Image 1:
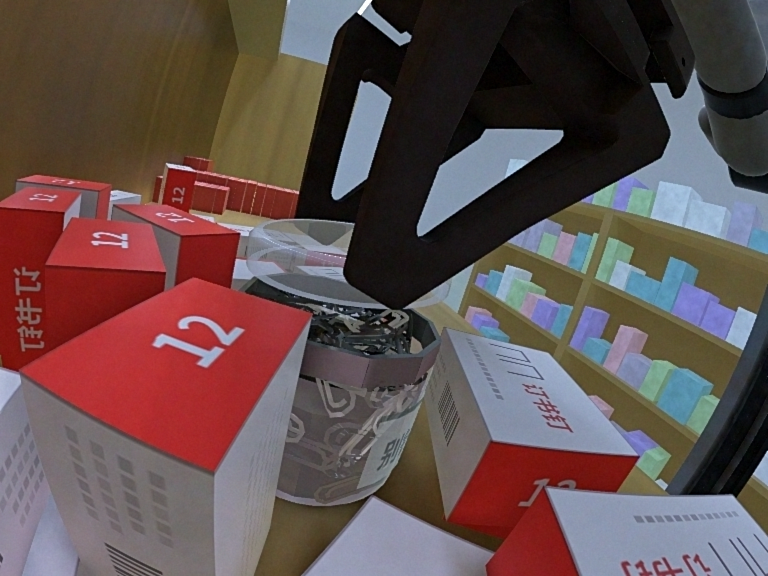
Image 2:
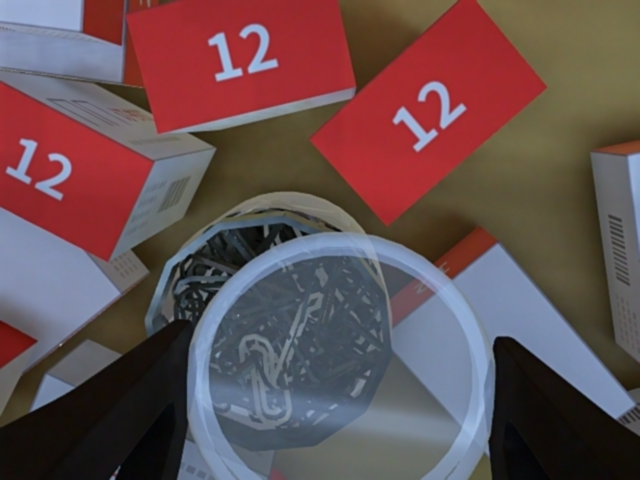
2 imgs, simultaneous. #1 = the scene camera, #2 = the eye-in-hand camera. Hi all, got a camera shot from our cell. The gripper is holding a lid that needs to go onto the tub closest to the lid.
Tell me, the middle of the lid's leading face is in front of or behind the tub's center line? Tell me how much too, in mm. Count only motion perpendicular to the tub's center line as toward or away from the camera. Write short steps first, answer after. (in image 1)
Image 1: leading end at (349, 269), tub at (342, 307)
Image 2: leading end at (339, 378), tub at (268, 338)
Let g be the gap along the axis, d the offset away from image 1's camera, and s the offset to the right in image 1
s ≈ -0.8 mm
In image 1 it looks 10.3 mm out along the axis: 0.95 g + 0.32 d = 10.3
In image 2 it looks 15.3 mm across the axis (right is positive): 1.0 d - 0.08 s = 15.3
Solving: g = 5.7 mm, d = 15.2 mm
=> 15.2 mm behind
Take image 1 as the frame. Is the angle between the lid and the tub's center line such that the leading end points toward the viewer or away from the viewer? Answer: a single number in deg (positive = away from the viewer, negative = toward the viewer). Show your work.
If it were straight, the lid would be seen about 77° from end-on
It's seen about 75° from end-on
Its back end leans 77 - 75 = 2° toward the viewer, so its leading end points away from the viewer
=> 2
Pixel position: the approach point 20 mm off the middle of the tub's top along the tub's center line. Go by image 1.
(364, 225)
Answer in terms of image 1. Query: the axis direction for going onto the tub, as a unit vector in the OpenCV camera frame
[-0.27, 0.93, 0.25]
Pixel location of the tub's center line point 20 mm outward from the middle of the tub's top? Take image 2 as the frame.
(252, 380)
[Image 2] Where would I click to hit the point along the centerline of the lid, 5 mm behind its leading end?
(339, 386)
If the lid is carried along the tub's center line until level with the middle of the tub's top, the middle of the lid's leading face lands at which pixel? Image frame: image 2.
(339, 366)
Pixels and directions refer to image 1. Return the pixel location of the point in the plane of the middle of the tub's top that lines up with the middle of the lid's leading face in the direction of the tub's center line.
(343, 289)
